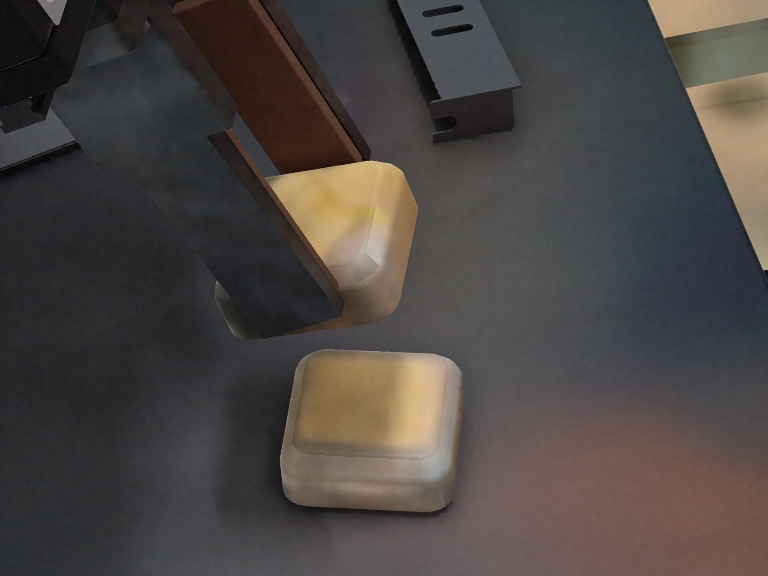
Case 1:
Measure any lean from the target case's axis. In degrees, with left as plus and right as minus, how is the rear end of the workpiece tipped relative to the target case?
+16°

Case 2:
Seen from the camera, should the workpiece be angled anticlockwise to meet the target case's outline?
Yes

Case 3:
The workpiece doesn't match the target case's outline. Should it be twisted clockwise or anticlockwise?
anticlockwise

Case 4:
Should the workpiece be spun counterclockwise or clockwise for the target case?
Counterclockwise

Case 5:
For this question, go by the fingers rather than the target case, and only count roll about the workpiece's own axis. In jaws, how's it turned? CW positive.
+2°

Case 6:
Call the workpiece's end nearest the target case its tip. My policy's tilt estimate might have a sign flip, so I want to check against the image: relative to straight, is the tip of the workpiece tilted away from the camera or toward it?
The tip is tilted toward the camera.

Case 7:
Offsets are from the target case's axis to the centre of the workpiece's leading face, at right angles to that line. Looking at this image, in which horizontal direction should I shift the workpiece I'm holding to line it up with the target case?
To the right.

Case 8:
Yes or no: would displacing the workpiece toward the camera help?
Yes
